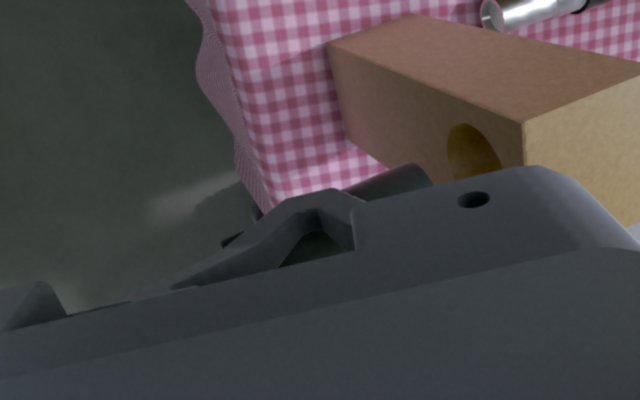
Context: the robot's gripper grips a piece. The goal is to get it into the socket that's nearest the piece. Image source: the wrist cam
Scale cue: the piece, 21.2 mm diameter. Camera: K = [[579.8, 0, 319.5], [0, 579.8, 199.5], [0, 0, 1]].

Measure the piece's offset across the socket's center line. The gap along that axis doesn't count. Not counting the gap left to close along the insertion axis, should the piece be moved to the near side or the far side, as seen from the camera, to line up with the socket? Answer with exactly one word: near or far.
near
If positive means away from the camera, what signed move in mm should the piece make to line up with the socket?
-3 mm
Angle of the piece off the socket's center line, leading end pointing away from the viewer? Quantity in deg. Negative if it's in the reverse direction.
0.3
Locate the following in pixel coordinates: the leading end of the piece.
(422, 198)
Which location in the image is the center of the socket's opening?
(474, 169)
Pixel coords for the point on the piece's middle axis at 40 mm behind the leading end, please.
(284, 259)
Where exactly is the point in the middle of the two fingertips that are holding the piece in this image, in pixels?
(322, 236)
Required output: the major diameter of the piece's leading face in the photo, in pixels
80 px
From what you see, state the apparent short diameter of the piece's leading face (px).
31 px
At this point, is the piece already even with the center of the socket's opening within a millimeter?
no
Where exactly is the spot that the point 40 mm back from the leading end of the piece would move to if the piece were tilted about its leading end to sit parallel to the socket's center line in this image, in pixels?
(283, 257)
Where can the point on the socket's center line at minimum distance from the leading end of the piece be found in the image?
(423, 191)
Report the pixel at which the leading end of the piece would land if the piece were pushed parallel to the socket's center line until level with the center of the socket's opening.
(472, 177)
